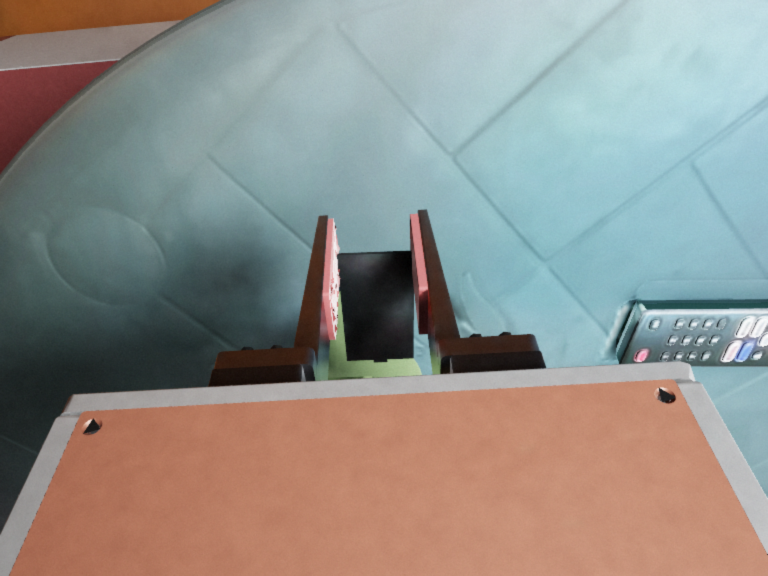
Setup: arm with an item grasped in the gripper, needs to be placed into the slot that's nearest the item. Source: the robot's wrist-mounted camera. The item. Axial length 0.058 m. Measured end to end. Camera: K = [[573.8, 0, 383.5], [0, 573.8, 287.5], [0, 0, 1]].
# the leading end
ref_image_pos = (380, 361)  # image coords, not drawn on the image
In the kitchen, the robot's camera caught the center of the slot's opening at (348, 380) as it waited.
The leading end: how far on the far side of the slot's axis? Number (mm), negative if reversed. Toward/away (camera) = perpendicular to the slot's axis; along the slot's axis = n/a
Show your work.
Leading end at (380, 361), slot at (348, 380)
Gap along the axis ≈ 29.7 mm
Pushed straight in, it lands at (382, 409)
Its miss has a component of 31.2 px to the near side
Scale that way ≈ 1.49 px/mm
Offset = 31.2 / 1.49 = 20.9 mm
Answer: -20.9

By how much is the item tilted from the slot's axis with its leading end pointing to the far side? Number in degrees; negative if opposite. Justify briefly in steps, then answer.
Leading end at (380, 361)
50 mm back along its center line: (375, 267)
If it were straight, that would be at (375, 262)
The difference has a component of 4.2 px to the near side
At about 1.38 px/mm, that's 4.2 / 1.38 = 3.0 mm
Its back end leans asin(3.0 / 50) = 3° that way, so its leading end points to the far side
Answer: 3

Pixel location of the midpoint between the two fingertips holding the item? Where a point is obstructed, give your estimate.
(374, 238)

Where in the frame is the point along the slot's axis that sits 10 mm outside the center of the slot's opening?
(347, 365)

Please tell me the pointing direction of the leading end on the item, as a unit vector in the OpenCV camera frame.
[0.03, 0.79, 0.61]

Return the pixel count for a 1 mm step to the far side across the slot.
1.4

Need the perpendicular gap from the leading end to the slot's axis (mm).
25.9
